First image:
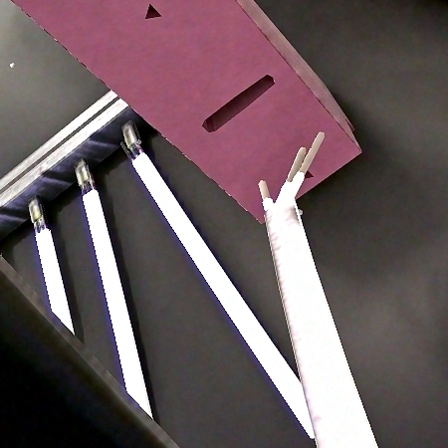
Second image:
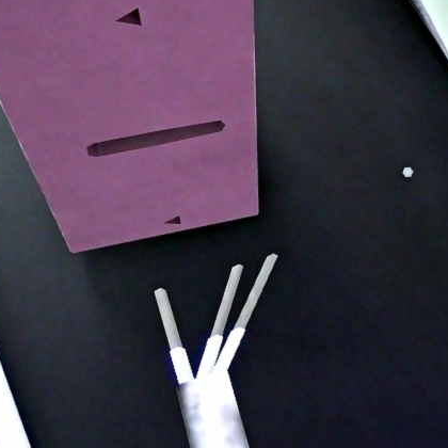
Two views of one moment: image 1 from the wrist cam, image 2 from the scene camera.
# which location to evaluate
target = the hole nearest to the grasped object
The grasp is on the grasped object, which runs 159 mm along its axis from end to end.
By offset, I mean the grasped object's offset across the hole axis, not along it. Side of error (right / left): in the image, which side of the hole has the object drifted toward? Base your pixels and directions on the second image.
Right
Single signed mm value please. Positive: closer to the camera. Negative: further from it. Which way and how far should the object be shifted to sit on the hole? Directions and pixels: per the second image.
9.8
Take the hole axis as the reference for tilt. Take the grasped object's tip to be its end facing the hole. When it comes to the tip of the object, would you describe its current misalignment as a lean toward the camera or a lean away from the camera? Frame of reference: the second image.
Away
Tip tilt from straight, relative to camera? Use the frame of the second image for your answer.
13° away from the camera.
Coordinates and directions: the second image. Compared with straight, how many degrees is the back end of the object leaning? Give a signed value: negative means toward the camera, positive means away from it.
-13°
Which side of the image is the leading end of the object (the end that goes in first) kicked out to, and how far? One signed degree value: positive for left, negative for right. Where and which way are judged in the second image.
5°
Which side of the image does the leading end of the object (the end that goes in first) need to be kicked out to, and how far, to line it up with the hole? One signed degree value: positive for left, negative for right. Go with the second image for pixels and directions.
-5°
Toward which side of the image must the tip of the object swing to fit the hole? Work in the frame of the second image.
Right
